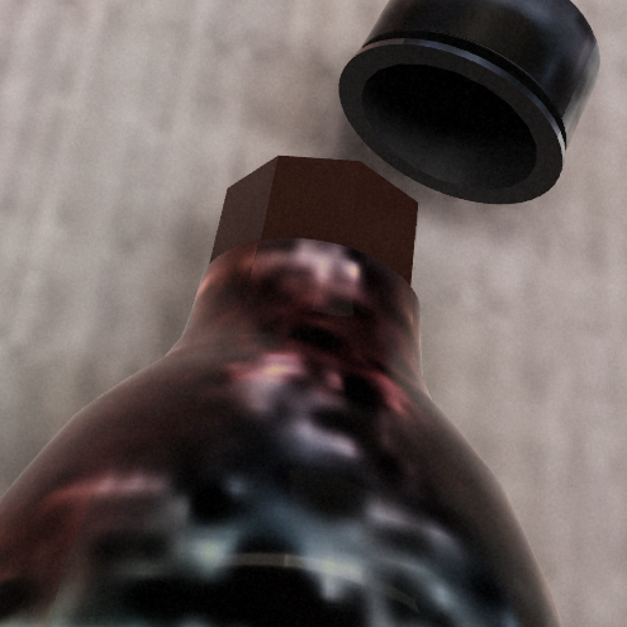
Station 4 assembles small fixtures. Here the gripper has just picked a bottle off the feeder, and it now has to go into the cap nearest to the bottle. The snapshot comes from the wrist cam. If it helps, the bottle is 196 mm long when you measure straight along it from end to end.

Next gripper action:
Tilt the bottle's back end 17 deg left and 12 deg to the far side, pivoting on its leading end. Shift the bottle 8.3 mm right and 3.0 mm to the near side. Then guide it straight in.
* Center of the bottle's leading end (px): (323, 219)
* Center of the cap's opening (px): (446, 129)
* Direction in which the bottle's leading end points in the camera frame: [0.15, -0.74, 0.65]
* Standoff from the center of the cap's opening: 18.6 mm
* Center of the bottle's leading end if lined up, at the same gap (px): (387, 241)
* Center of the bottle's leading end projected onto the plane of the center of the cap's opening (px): (384, 110)
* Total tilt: 20 deg
